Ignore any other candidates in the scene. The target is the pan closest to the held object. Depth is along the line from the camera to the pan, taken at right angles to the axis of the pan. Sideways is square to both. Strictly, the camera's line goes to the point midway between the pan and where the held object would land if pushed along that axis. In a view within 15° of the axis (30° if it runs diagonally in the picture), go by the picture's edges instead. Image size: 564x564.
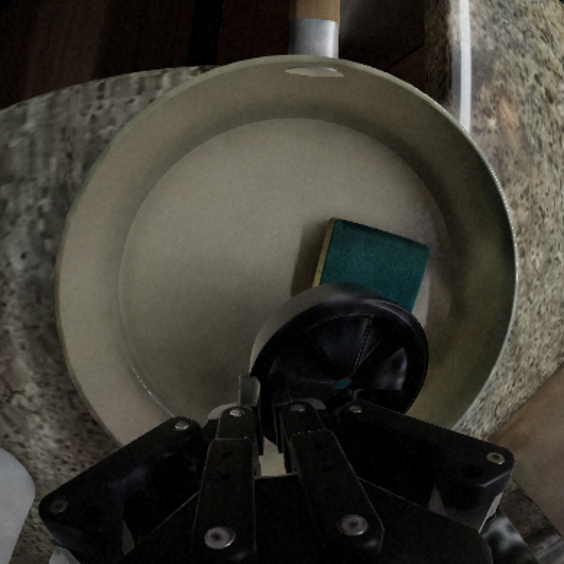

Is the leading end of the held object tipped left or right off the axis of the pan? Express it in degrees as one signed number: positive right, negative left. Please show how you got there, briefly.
Leading end at (332,358)
20 mm back along its center line: (344,376)
If it were straight, that would be at (342,376)
The difference has a component of 0.8 px right
At about 2.04 px/mm, that's 0.8 / 2.04 = 0.4 mm
Its back end leans asin(0.4 / 20) = 1° that way, so its leading end points left
So: -1

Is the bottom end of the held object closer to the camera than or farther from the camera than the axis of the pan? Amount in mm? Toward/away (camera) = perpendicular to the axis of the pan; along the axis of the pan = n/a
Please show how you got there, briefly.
Leading end at (332,358), pan at (315,329)
Gap along the axis ≈ 5.0 mm
Pushed straight in, it lands at (329,354)
Its miss has a component of 29.0 px farther from the camera
Scale that way ≈ 1.64 px/mm
Offset = 29.0 / 1.64 = 17.7 mm
So: 17.7 mm farther

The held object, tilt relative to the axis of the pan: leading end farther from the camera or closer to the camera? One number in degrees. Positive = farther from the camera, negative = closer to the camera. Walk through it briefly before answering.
Leading end at (332,358)
20 mm back along its center line: (344,376)
If it were straight, that would be at (342,376)
The difference has a component of 1.4 px farther from the camera
At about 1.68 px/mm, that's 1.4 / 1.68 = 0.8 mm
Its back end leans asin(0.8 / 20) = 2° that way, so its leading end points closer to the camera
So: -2

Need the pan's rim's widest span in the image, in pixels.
463

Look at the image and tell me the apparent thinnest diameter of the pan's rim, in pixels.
436

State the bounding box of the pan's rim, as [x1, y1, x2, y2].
[59, 62, 515, 505]

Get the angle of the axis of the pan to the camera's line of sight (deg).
25
